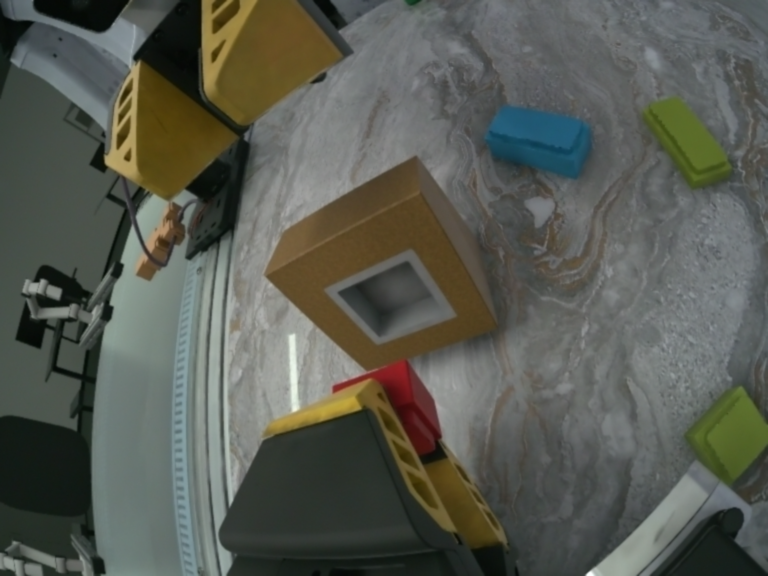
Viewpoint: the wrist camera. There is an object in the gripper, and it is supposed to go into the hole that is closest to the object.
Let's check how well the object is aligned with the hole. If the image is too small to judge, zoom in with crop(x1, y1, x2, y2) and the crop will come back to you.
crop(270, 240, 530, 500)
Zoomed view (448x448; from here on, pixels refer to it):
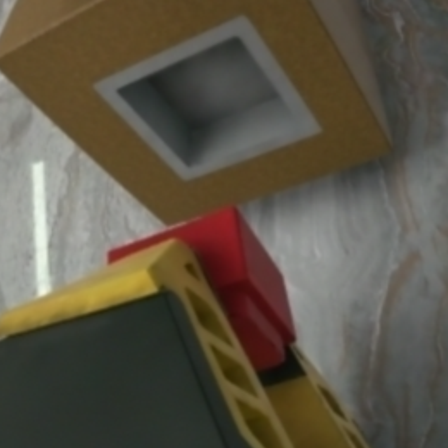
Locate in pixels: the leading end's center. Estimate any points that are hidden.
(199, 265)
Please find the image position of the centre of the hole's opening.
(210, 109)
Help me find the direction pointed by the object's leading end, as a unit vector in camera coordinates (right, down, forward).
[-0.08, -0.59, 0.81]
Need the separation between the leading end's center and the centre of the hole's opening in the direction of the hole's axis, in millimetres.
37.7
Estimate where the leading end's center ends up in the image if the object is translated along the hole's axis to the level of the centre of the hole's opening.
(205, 146)
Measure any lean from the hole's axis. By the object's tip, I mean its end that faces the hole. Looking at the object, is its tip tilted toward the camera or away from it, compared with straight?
away
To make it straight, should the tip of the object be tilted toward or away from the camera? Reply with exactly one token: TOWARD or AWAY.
TOWARD
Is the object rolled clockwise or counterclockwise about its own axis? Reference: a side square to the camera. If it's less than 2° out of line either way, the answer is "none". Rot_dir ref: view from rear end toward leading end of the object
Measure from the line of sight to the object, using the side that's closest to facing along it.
Counterclockwise
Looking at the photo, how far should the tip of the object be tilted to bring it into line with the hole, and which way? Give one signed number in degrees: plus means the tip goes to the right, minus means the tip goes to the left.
7°
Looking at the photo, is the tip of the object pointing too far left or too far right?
It's pointing too far left.
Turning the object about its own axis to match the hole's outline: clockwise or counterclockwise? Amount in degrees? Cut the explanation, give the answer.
6° counterclockwise
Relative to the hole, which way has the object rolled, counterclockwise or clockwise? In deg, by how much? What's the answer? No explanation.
6° clockwise
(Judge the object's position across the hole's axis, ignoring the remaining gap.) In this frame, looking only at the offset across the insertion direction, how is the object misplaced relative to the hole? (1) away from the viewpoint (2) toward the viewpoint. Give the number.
1
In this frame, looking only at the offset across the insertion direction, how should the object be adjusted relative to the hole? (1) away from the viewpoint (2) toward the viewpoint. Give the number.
2
